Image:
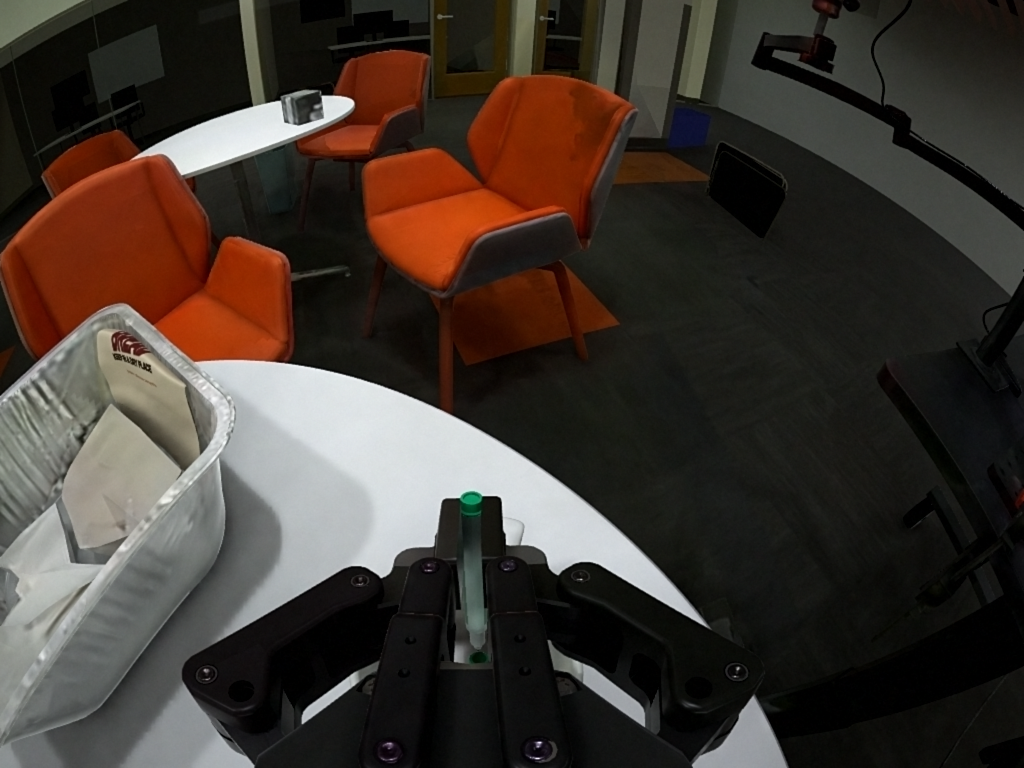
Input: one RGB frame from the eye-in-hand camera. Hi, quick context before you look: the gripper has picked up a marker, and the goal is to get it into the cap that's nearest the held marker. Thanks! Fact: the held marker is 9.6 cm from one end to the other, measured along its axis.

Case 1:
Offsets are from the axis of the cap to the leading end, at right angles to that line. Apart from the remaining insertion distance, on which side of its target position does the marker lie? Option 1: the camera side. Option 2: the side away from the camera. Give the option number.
2

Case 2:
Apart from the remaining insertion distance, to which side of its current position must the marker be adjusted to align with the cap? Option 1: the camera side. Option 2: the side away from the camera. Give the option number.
1

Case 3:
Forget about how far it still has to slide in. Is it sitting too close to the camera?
No

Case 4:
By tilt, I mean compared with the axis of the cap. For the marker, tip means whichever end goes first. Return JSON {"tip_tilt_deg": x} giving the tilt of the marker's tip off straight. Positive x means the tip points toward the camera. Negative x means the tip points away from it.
{"tip_tilt_deg": -8.2}

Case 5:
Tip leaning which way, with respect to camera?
Away from the camera.

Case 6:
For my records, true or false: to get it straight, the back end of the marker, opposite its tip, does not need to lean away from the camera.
False
